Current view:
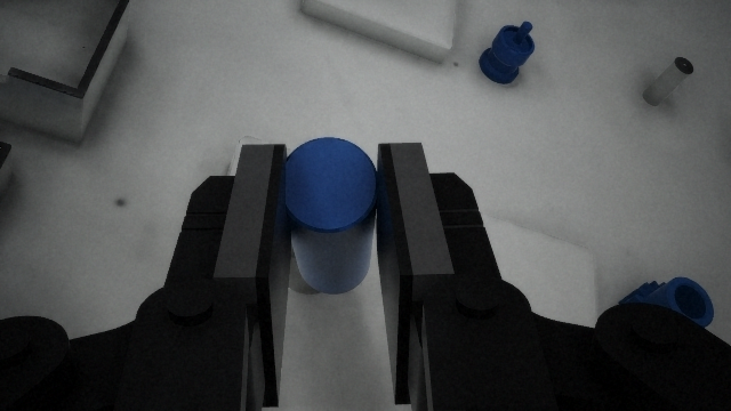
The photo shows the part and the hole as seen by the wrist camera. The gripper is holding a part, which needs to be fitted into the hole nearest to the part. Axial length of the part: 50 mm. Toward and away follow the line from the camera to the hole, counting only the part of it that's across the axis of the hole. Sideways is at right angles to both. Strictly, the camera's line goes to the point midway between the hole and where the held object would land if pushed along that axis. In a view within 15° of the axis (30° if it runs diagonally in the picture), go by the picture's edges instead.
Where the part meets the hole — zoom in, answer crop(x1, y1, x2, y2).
crop(200, 50, 550, 400)
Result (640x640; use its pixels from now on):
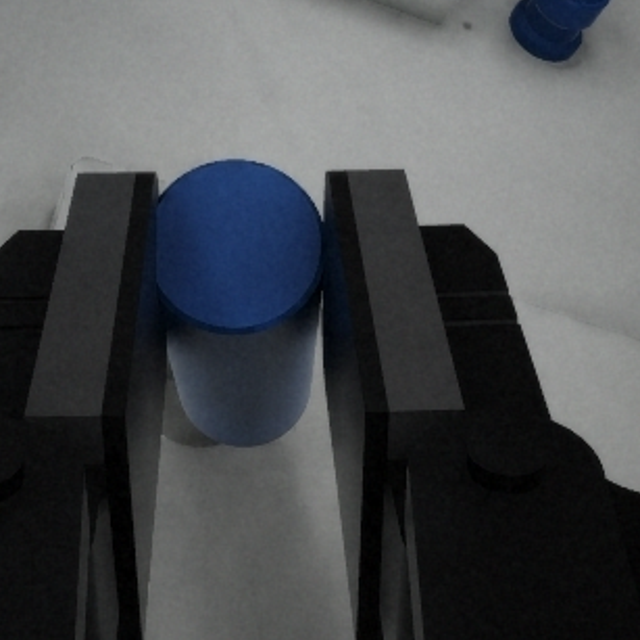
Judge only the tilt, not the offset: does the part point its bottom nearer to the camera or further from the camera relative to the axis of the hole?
Further
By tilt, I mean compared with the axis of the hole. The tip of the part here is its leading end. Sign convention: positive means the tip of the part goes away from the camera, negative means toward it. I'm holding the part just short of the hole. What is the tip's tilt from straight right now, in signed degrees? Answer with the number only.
22
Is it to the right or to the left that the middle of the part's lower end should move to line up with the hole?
Left
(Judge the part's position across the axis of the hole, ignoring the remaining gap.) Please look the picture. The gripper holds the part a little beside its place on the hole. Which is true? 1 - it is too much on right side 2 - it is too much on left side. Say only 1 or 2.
1
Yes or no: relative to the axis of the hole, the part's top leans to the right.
No
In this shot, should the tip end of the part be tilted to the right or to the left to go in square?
It should be tilted to the left.
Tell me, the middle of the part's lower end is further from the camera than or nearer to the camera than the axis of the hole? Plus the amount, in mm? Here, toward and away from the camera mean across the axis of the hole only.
7 mm nearer
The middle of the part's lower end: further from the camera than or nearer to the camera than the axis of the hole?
Nearer
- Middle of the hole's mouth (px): [193, 388]
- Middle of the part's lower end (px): [244, 381]
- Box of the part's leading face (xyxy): [177, 317, 311, 448]
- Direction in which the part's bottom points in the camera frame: [-0.03, 0.30, 0.95]
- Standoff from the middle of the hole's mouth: 19 mm
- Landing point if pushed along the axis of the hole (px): [200, 448]
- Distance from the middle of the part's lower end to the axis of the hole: 9 mm
